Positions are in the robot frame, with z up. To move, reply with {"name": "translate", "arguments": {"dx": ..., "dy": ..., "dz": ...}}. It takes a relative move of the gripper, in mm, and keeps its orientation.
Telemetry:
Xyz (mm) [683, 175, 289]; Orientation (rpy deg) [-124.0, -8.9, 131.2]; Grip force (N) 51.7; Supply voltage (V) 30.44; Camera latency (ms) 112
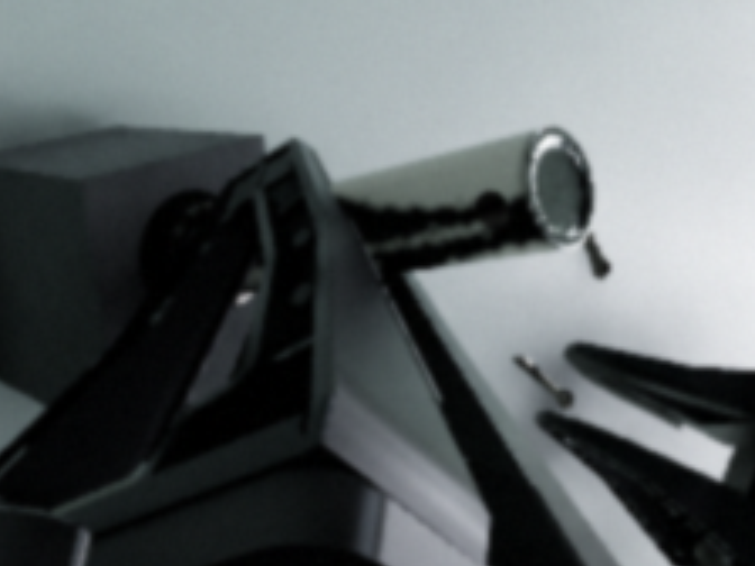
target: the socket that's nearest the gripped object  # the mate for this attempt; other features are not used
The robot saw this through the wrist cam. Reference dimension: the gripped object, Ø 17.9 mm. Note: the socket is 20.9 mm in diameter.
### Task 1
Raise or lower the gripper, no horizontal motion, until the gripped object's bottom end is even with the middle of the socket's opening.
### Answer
{"name": "translate", "arguments": {"dx": 0, "dy": 0, "dz": -3}}
